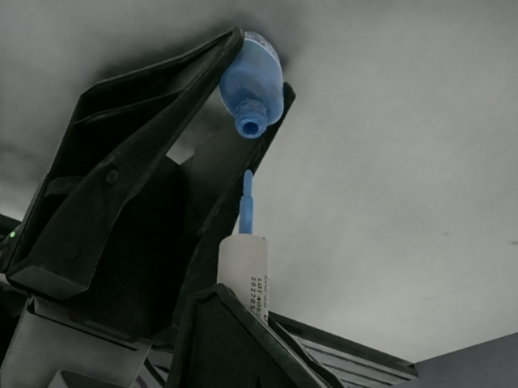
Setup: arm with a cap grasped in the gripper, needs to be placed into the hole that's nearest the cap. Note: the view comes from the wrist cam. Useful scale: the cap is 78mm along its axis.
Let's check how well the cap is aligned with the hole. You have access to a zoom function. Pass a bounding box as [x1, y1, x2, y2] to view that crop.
[190, 80, 360, 250]
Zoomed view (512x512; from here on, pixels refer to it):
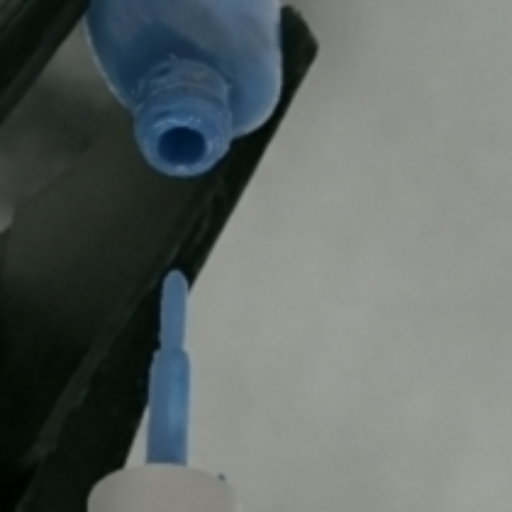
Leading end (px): (176, 273)
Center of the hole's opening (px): (181, 146)
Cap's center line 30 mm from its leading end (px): (165, 472)
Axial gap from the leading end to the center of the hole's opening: 16.1 mm
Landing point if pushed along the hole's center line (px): (178, 186)
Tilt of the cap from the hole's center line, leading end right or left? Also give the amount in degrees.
Right, 1 degree
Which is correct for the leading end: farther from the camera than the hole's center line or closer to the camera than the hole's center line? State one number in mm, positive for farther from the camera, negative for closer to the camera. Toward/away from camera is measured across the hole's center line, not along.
7.0
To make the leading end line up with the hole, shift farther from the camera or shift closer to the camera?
Closer
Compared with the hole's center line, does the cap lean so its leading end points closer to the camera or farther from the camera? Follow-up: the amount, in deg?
Closer, 1 degree
